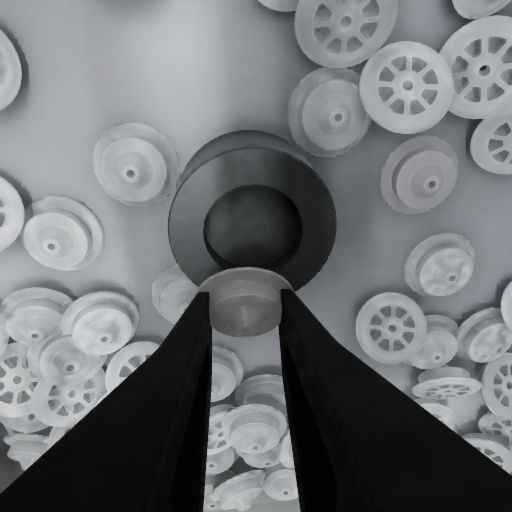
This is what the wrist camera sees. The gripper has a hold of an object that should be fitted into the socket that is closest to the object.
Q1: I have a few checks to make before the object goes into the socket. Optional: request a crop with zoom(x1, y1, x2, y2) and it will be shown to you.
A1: zoom(70, 110, 370, 410)
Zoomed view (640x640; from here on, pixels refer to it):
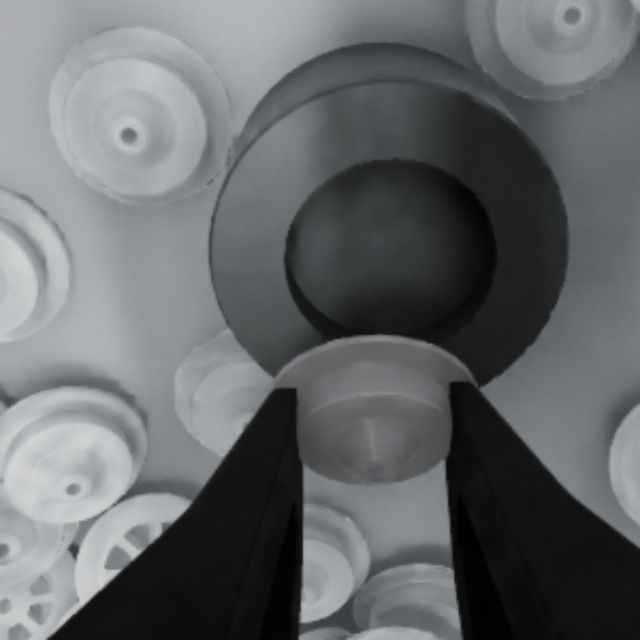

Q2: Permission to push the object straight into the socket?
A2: No. Tilt the object's rear end 2° right and 22° to the near side, pivoting on its leading end. Move the object 4.7 mm right and 14.7 mm to the near side. Then slide it straight in.

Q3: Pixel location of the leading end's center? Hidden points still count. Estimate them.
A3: (372, 397)

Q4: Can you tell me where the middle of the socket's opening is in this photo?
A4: (391, 262)

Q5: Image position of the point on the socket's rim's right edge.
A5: (497, 250)

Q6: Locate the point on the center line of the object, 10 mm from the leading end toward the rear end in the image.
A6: (375, 461)

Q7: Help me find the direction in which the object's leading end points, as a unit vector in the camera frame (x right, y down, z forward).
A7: [-0.06, -0.74, 0.67]

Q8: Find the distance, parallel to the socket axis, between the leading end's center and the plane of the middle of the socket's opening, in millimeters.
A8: 10.8 mm

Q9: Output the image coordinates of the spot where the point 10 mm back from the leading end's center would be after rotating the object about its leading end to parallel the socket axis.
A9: (376, 440)

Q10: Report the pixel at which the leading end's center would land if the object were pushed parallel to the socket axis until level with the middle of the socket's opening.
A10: (369, 358)
